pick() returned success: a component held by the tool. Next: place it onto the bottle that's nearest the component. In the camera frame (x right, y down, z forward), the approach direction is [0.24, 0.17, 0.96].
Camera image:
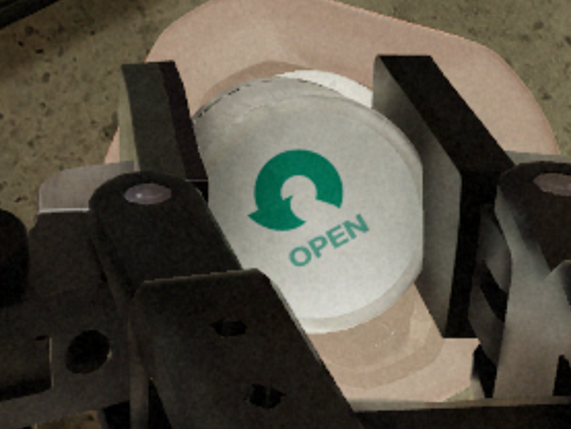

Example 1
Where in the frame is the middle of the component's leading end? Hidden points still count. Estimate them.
(277, 188)

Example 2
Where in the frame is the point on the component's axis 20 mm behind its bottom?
(306, 218)

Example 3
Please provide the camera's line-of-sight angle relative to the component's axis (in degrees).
14°

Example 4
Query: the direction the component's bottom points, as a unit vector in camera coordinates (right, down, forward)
[0.03, -0.10, 0.99]

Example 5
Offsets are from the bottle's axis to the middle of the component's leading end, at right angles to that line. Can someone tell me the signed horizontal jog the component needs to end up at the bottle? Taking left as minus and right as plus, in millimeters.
+3.8 mm

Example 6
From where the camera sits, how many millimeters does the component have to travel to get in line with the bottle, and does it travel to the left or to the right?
3.8 mm, to the right

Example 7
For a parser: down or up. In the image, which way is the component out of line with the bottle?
down

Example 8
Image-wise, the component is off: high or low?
Low

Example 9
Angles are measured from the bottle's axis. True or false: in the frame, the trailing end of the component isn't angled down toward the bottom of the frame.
False
